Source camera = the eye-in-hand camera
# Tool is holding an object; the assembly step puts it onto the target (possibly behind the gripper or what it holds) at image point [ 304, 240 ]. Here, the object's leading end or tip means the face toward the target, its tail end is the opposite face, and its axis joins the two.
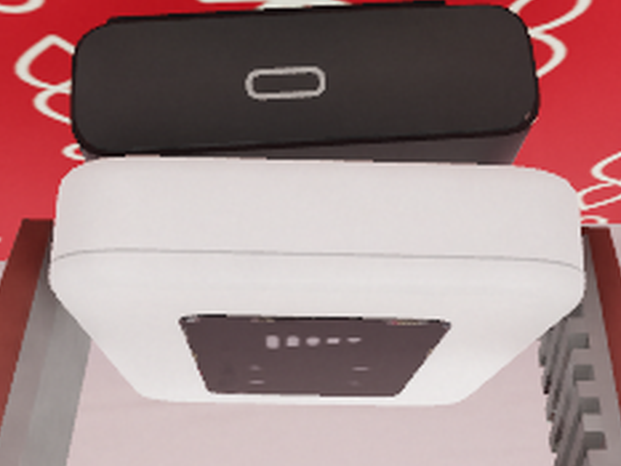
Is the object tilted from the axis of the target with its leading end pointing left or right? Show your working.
Leading end at [310, 264]
10 mm back along its center line: [309, 334]
If it were straight, that would be at [314, 333]
The difference has a component of 5.3 px left
At about 7.12 px/mm, that's 5.3 / 7.12 = 0.7 mm
Its tail end leans asin(0.7 / 10) = 4° that way, so its leading end points right
=> Right

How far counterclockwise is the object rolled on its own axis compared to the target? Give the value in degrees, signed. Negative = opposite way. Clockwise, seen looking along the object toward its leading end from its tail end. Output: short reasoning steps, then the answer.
Across its leading end, its midline runs from [109, 259] to [508, 268]
Matched to the target, that would run from [110, 260] to [509, 267]
So it's rolled about 1° clockwise
=> -1

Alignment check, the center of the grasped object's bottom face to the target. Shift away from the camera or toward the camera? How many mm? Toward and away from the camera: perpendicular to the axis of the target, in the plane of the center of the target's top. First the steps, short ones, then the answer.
Leading end at [310, 264], target at [304, 240]
Gap along the axis ≈ 4.6 mm
Pushed straight on, it lands at [308, 233]
Its miss has a component of 6.6 px toward the camera
Scale that way ≈ 1.94 px/mm
Offset = 6.6 / 1.94 = 3.4 mm
=> 3.4 mm away

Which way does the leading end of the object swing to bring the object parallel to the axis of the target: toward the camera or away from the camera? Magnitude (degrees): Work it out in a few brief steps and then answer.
Leading end at [310, 264]
10 mm back along its center line: [309, 334]
If it were straight, that would be at [314, 333]
The difference has a component of 0.3 px away from the camera
At about 1.47 px/mm, that's 0.3 / 1.47 = 0.2 mm
Its tail end leans asin(0.2 / 10) = 1° that way, so its leading end points toward the camera
=> 1° away

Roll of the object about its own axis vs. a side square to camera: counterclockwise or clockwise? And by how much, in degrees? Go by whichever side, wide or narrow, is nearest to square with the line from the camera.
1° clockwise
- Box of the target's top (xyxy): [81, 134, 528, 310]
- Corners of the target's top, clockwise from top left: [81, 155], [528, 134], [445, 294], [156, 310]
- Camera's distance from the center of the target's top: 16.8 cm
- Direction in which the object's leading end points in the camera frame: [0.01, -0.92, 0.39]
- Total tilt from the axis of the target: 4°
